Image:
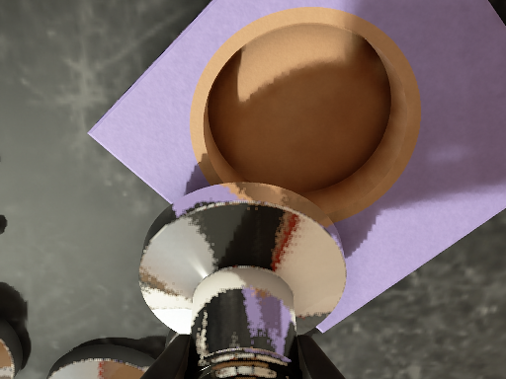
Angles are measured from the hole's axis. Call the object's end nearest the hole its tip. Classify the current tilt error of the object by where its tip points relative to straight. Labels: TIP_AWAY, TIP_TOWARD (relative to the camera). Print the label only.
TIP_TOWARD
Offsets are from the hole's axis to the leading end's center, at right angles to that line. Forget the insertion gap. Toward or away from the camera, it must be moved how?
Toward the camera
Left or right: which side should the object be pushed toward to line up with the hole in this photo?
right
